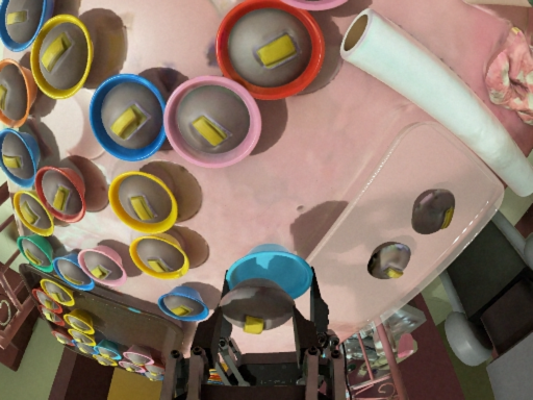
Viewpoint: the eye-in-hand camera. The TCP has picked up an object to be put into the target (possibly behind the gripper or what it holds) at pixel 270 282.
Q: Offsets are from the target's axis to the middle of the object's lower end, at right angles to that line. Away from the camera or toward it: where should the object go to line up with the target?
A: Toward it
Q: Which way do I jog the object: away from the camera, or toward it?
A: toward
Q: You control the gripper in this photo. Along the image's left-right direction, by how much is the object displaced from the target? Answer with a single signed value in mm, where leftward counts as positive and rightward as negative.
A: +11 mm
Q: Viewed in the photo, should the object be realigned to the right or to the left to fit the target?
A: Right
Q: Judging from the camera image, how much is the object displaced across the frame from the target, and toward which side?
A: 11 mm toward the left
